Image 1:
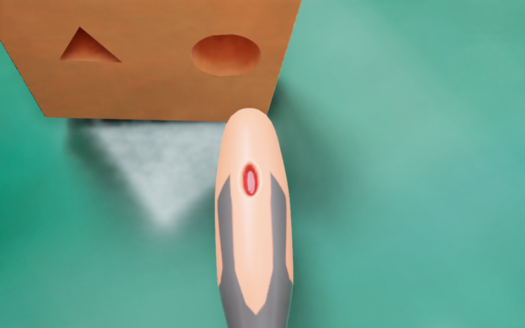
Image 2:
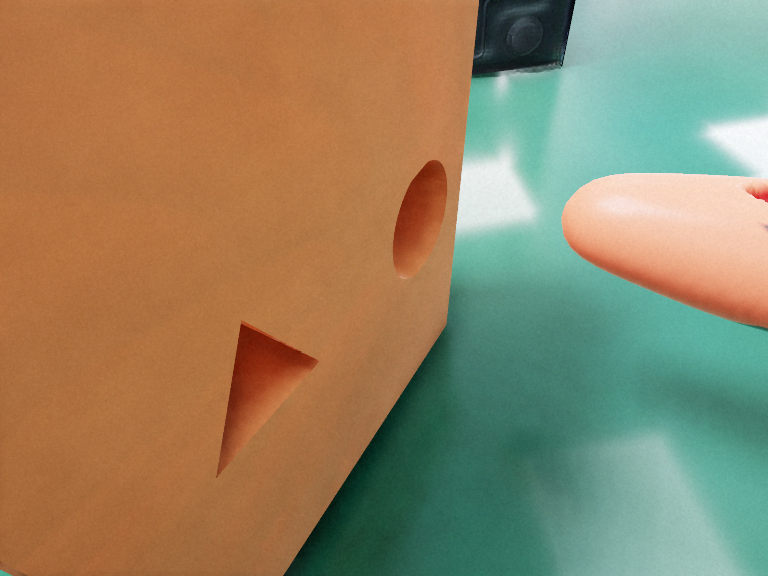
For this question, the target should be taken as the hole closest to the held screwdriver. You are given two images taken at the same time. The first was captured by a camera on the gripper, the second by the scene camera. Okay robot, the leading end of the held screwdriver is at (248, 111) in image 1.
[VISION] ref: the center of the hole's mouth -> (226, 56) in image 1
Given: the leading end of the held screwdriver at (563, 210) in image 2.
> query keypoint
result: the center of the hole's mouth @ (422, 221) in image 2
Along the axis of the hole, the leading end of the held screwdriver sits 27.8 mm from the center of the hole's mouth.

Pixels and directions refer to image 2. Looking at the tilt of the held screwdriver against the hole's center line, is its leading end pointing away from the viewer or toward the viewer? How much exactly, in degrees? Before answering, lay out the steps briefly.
Leading end at (563, 210)
30 mm back along its center line: (745, 250)
If it were straight, that would be at (744, 251)
The difference has a component of 0.2 px toward the viewer
At about 1.93 px/mm, that's 0.2 / 1.93 = 0.1 mm
Its rear end leans asin(0.1 / 30) = 0° that way
So: 0°

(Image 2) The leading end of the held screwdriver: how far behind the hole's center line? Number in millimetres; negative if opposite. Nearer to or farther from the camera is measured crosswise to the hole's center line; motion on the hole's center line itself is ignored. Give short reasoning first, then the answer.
Image 2: leading end at (563, 210), hole at (422, 221)
Image 1: leading end at (248, 111), hole at (226, 56)
Let g be the gap along the axis, d the offset away from image 2's camera, and s the offset downward in image 2
s ≈ -9.4 mm
In image 2 it looks 26.7 mm out along the axis: 0.93 g + 0.36 d + 0.02 s = 26.7
In image 1 it looks 7.5 mm across the axis (right is positive): 0.81 d - 0.58 s = 7.5
Solving: g = 27.9 mm, d = 2.5 mm
So: 2.5

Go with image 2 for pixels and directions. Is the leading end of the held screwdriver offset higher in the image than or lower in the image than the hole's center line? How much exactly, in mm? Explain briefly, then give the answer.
Leading end at (563, 210), hole at (422, 221)
Gap along the axis ≈ 27.8 mm
Pushed straight in, it lands at (436, 182)
Its miss has a component of 42.1 px toward the top of the picture
Scale that way ≈ 4.5 px/mm
Offset = 42.1 / 4.5 = 9.4 mm
So: higher, 9.4 mm
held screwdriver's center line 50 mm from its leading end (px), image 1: (254, 250)
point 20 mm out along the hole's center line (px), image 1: (227, 101)
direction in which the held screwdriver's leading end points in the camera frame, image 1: [-0.05, -0.92, 0.39]
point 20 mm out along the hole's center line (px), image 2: (508, 245)
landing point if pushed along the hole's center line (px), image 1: (245, 46)

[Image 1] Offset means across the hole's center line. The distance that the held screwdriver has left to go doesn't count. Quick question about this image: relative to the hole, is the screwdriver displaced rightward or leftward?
It's displaced rightward.
